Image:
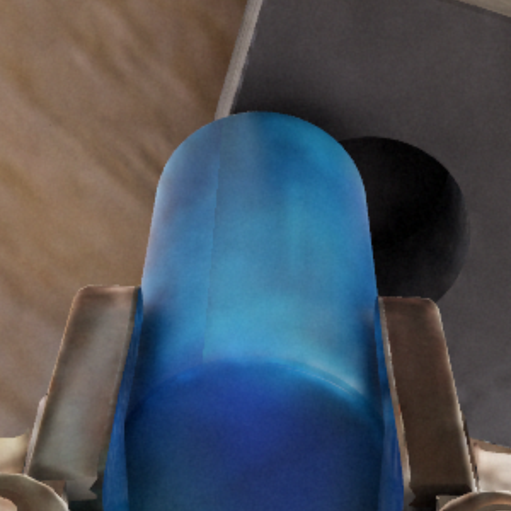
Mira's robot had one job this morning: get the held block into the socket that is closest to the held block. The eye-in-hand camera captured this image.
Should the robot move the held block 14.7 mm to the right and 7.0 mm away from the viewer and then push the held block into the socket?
Not yet. Swing the held block's tail end 6° toward the viewer, pivoting on its leading end. Then make that move, and guide it straight in.
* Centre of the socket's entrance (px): [367, 236]
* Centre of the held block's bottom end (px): [261, 207]
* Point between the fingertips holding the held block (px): [256, 356]
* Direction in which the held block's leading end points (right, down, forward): [-0.03, -0.56, 0.83]
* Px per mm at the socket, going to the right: 6.9
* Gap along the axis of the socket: 3.5 mm
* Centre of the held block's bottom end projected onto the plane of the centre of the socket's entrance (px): [261, 198]
